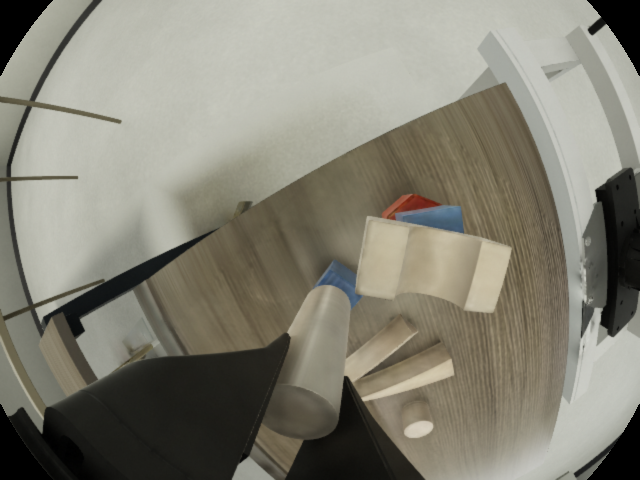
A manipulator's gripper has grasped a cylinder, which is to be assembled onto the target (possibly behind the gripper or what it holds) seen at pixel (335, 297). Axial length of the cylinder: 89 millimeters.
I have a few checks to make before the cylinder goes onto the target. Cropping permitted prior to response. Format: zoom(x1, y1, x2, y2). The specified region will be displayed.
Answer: zoom(230, 230, 430, 430)
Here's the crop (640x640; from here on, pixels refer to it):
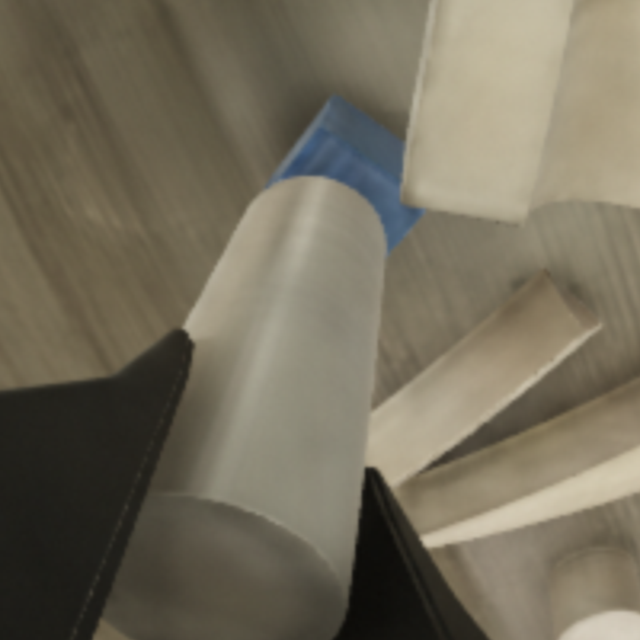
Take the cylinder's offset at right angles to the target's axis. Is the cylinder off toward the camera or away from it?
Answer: away
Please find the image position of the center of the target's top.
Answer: (336, 215)
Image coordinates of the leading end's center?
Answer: (312, 244)
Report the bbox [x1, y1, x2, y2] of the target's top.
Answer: [243, 123, 432, 300]
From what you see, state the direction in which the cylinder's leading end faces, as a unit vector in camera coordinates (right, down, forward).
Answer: [0.15, -0.16, 0.98]
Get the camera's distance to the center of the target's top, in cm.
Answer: 16.9 cm
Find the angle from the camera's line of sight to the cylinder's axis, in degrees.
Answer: 26
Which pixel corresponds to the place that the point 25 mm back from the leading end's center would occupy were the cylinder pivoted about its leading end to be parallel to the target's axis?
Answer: (291, 304)
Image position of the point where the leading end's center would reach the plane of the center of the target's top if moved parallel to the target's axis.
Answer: (320, 218)
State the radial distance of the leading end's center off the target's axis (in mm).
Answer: 3.4
